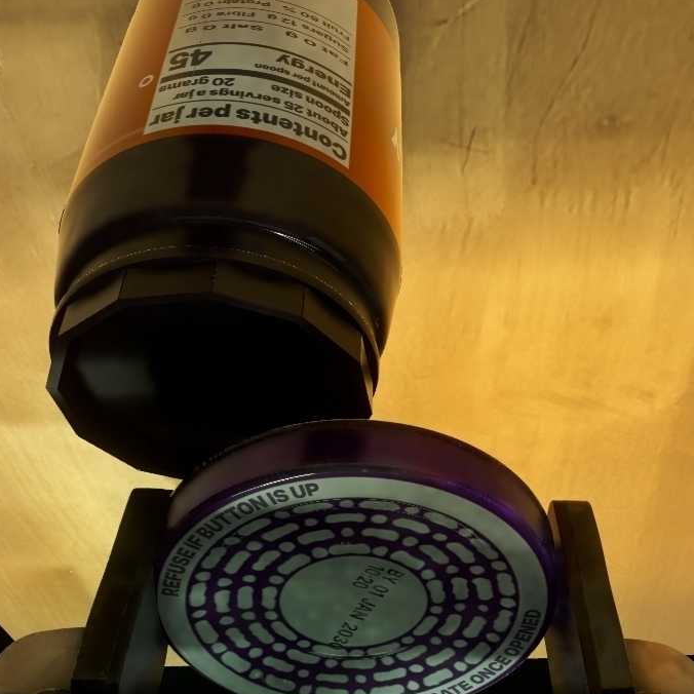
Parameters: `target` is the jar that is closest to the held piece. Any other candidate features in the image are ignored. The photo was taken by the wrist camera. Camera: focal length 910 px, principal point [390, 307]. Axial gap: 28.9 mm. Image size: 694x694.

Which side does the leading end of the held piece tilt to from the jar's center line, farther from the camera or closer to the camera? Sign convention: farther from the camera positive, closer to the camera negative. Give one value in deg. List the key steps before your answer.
If it were straight, the held piece would be seen about 63° from end-on
It's seen about 52° from end-on
Its tail end leans 63 - 52 = 11° closer to the camera, so its leading end points farther from the camera
Answer: 11
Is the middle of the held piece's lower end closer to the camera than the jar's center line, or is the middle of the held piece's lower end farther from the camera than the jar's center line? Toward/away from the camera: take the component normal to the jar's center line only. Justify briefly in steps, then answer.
Leading end at [354, 562], jar at [211, 401]
Gap along the axis ≈ 28.9 mm
Pushed straight on, it lands at [358, 421]
Its miss has a component of 7.6 px farther from the camera
Scale that way ≈ 3.12 px/mm
Offset = 7.6 / 3.12 = 2.4 mm
Answer: farther
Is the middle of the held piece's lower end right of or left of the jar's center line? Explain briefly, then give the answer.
Leading end at [354, 562], jar at [211, 401]
Gap along the axis ≈ 28.9 mm
Pushed straight on, it lands at [358, 421]
Its miss has a component of 148.2 px right
Scale that way ≈ 5.34 px/mm
Offset = 148.2 / 5.34 = 27.8 mm
Answer: right
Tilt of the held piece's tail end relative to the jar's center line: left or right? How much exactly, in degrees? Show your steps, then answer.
Leading end at [354, 562]
10 mm back along its center line: [353, 613]
If it were straight, that would be at [353, 619]
The difference has a component of 1.2 px left
At about 6.19 px/mm, that's 1.2 / 6.19 = 0.2 mm
Its tail end leans asin(0.2 / 10) = 1° that way, so its leading end points right
Answer: left, 1°
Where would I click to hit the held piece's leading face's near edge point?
[381, 417]
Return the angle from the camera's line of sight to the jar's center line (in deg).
54°
